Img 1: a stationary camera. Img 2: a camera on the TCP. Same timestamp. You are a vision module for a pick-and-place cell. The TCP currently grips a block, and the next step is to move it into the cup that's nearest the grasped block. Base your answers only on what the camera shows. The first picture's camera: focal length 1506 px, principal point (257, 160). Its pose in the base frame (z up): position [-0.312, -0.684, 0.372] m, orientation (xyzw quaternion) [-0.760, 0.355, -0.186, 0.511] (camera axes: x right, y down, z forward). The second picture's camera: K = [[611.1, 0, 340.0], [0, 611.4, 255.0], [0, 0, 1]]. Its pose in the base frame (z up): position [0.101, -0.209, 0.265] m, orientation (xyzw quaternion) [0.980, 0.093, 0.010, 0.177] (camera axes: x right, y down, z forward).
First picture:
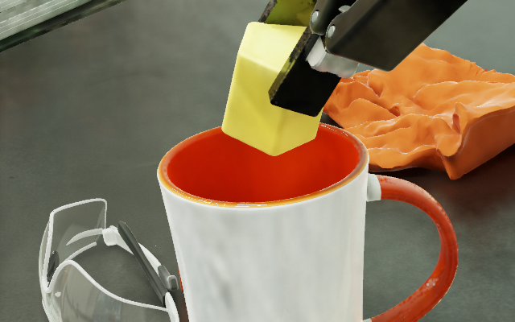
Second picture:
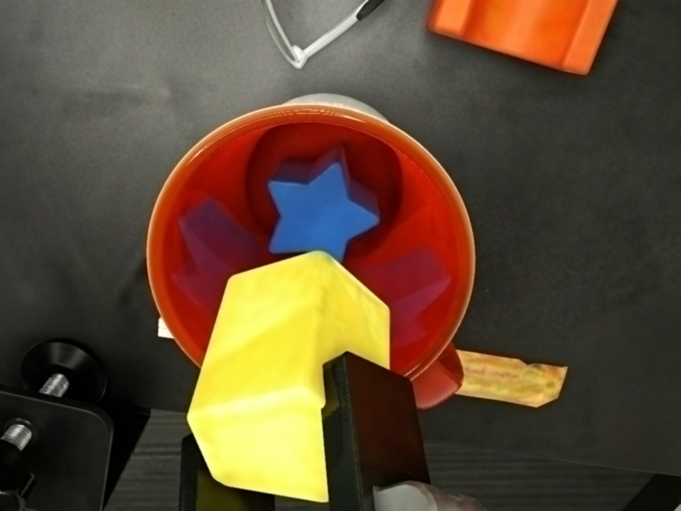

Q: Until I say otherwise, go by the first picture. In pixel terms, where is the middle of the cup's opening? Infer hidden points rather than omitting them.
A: (262, 158)
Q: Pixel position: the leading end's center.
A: (266, 125)
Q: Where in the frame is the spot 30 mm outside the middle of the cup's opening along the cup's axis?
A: (256, 93)
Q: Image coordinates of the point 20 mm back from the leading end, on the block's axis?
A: (275, 87)
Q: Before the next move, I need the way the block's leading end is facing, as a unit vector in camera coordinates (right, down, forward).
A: [-0.19, 0.78, 0.60]
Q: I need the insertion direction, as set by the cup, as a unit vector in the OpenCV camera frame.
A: [0.08, 0.91, 0.41]
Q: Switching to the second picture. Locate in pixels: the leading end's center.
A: (305, 310)
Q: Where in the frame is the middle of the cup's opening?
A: (310, 273)
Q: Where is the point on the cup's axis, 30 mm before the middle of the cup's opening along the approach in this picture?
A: (302, 323)
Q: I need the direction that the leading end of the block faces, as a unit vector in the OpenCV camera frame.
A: [0.07, -0.65, 0.76]
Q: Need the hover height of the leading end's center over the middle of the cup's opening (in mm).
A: 16
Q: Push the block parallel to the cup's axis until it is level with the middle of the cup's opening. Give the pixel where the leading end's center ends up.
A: (309, 285)
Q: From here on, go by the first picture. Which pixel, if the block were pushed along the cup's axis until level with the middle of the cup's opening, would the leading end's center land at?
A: (269, 160)
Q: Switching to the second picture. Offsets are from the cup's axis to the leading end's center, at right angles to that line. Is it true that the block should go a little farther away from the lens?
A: No
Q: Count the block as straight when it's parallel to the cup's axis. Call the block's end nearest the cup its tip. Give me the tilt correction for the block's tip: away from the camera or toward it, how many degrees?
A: Away from the camera, 20°
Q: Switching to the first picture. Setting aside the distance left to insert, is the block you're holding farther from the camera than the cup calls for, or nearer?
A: Nearer
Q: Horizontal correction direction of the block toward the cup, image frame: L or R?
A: L
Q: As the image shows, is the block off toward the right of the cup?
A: Yes
